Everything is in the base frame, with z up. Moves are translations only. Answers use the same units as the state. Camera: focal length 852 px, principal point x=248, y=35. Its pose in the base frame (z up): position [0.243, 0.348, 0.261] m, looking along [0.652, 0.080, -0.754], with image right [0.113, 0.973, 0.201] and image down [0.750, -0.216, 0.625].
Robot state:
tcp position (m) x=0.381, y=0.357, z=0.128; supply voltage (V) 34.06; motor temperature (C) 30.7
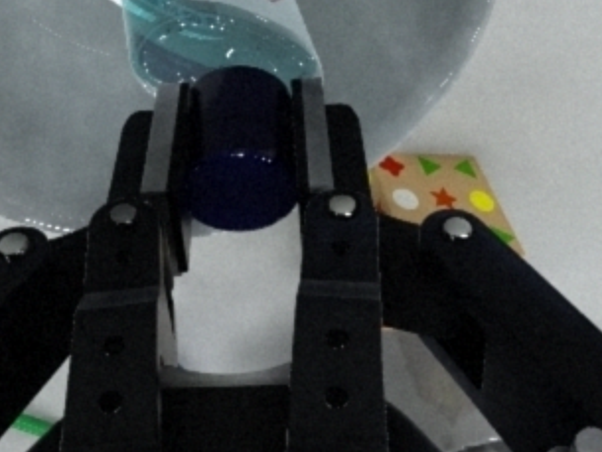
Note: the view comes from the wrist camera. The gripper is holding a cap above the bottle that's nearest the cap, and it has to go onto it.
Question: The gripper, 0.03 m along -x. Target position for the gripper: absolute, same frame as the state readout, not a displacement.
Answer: x=0.351, y=0.357, z=0.128
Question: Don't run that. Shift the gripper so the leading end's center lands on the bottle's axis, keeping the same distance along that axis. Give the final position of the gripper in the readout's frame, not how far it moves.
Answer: x=0.381, y=0.357, z=0.128
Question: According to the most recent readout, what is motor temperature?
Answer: 30.7 C
